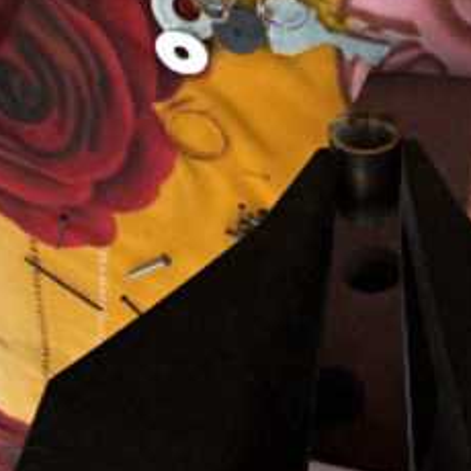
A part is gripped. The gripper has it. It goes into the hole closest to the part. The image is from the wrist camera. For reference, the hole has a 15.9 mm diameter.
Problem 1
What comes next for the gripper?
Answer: Move the part 4.8 mm farther from the camera. Then guide it straight in.
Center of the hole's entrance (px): (372, 268)
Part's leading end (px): (367, 201)
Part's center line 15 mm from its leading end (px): (366, 149)
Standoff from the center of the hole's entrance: 29.0 mm
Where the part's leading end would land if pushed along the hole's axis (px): (373, 282)
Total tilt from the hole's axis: 2°
